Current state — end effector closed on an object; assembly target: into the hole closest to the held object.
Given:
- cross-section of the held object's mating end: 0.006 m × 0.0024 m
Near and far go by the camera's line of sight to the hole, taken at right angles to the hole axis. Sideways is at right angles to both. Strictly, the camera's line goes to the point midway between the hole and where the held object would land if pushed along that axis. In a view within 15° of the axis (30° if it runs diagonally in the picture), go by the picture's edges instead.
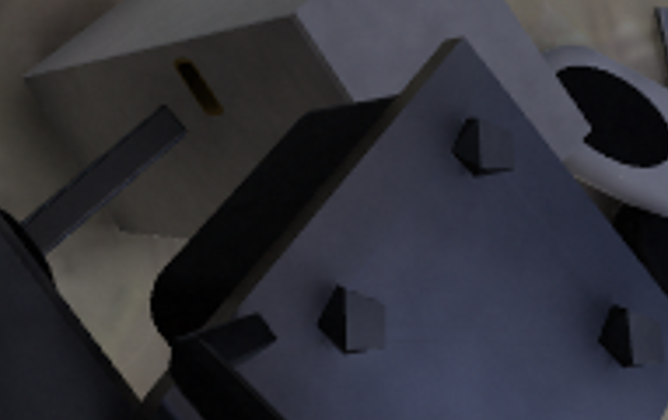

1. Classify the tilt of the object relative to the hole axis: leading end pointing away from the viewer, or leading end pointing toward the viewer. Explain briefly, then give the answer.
Leading end at [175, 118]
20 mm back along its center line: [82, 197]
If it were straight, that would be at [84, 195]
The difference has a component of 3.4 px away from the viewer
At about 2.03 px/mm, that's 3.4 / 2.03 = 1.7 mm
Its back end leans asin(1.7 / 20) = 5° that way, so its leading end points toward the viewer
So: Toward

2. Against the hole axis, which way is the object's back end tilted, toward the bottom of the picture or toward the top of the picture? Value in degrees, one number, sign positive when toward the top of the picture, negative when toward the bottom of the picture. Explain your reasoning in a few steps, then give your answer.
Leading end at [175, 118]
20 mm back along its center line: [82, 197]
If it were straight, that would be at [84, 195]
The difference has a component of 0.1 px toward the bottom of the picture
At about 6.79 px/mm, that's 0.1 / 6.79 = 0.0 mm
Its back end leans asin(0.0 / 20) = 0° that way
So: 0

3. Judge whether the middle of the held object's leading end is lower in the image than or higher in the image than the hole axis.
Lower

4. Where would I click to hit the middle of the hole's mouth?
[197, 86]

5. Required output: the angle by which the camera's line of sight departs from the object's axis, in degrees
71

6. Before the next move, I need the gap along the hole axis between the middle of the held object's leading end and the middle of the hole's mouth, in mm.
5.0

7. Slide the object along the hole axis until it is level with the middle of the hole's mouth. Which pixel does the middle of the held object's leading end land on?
[197, 100]

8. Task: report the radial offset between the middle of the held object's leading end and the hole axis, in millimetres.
3.8

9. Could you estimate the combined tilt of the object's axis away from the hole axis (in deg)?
5
